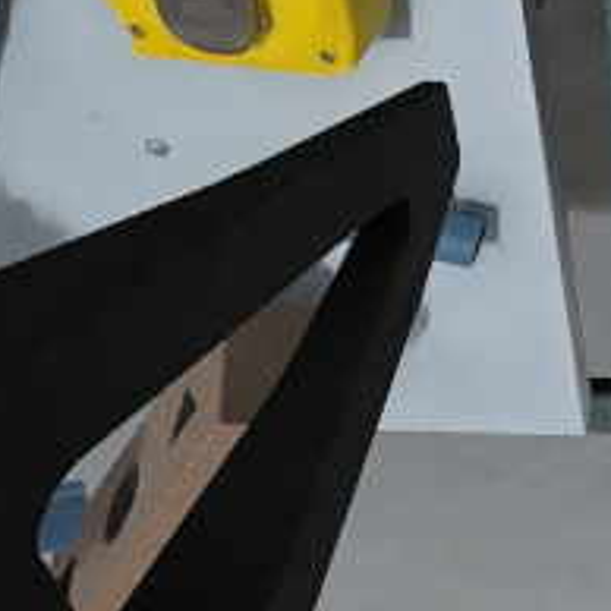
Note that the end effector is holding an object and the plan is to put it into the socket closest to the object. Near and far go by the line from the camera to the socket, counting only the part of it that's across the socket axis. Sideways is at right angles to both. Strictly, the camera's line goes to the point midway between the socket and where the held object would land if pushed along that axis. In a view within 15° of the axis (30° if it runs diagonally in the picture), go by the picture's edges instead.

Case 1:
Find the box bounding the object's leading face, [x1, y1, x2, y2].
[61, 479, 87, 548]
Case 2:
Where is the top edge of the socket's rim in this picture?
[134, 469]
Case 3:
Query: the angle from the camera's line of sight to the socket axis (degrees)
74 deg
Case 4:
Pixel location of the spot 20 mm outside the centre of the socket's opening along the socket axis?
[60, 505]
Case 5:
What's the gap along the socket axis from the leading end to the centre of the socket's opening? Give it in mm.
14.3 mm
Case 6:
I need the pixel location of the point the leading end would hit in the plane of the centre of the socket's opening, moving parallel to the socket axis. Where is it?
[117, 512]
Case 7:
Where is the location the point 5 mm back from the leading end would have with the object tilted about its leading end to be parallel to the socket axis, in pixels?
[58, 513]
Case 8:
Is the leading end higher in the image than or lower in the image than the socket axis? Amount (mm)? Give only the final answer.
lower, 2.6 mm
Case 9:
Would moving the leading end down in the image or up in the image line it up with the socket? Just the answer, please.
up
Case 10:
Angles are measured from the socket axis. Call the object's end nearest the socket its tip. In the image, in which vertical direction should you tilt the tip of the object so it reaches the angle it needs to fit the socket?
Down
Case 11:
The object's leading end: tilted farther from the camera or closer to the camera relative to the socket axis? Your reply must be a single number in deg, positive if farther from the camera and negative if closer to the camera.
5
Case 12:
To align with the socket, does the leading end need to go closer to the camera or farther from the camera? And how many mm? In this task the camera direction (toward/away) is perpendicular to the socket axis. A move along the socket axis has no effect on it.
Hard to tell from this view: probably between 8.0 mm closer and 9.0 mm farther. A closer look or another angle would help.
